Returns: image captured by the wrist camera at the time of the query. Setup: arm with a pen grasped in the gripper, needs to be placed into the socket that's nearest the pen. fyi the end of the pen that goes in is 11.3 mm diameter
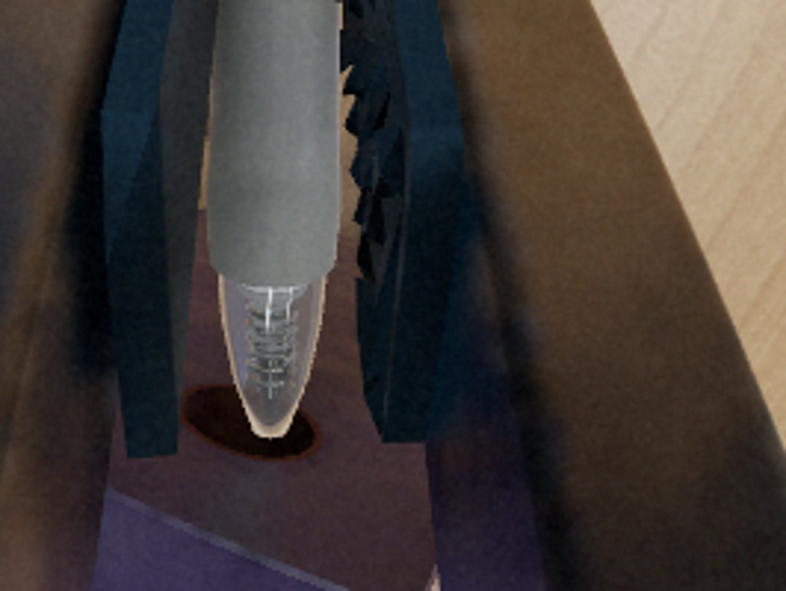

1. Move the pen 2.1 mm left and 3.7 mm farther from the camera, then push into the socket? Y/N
No. Swing the pen's back end 13.4° right and 8.0° farther from the camera, pivoting on its leading end. Then make that move, and slide it straight in.

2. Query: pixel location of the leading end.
(270, 428)

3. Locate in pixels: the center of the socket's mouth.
(249, 420)

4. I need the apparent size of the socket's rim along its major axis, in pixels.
137

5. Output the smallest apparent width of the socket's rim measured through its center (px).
62

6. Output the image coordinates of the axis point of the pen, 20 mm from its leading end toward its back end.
(272, 234)

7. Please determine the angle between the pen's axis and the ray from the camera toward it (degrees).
55.4

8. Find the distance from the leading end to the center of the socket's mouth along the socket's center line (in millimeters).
1.8

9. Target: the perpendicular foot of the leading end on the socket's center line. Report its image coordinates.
(253, 405)

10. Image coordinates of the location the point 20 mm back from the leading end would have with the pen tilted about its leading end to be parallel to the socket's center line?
(329, 232)

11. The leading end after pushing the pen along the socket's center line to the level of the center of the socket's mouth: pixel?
(265, 444)
